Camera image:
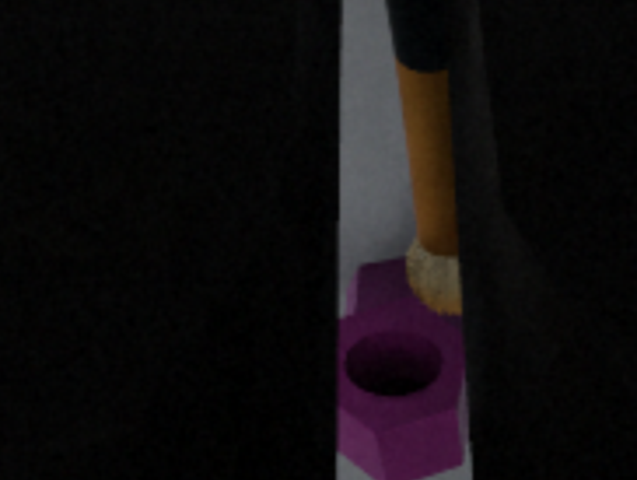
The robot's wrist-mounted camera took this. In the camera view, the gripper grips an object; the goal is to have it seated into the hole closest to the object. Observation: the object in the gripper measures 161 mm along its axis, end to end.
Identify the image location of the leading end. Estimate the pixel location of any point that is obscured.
[457, 298]
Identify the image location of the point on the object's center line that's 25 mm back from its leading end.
[445, 192]
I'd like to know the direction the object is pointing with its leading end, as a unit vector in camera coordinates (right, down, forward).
[0.07, 0.62, 0.78]
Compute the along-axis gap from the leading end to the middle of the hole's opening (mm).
18
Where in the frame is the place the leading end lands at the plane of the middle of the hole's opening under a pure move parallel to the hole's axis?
[464, 368]
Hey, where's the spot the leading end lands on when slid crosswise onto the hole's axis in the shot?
[381, 294]
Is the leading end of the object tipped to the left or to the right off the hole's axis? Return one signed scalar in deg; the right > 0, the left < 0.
1
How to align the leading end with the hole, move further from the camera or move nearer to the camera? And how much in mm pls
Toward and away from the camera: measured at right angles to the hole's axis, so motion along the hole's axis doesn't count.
2 mm further
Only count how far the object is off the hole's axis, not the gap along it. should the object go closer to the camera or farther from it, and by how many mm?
farther from the camera, 2 mm
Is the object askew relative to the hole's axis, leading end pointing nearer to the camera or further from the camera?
further
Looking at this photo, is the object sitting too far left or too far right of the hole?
It's sitting too far right.
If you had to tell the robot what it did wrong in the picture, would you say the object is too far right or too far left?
I'd say it's too far right.
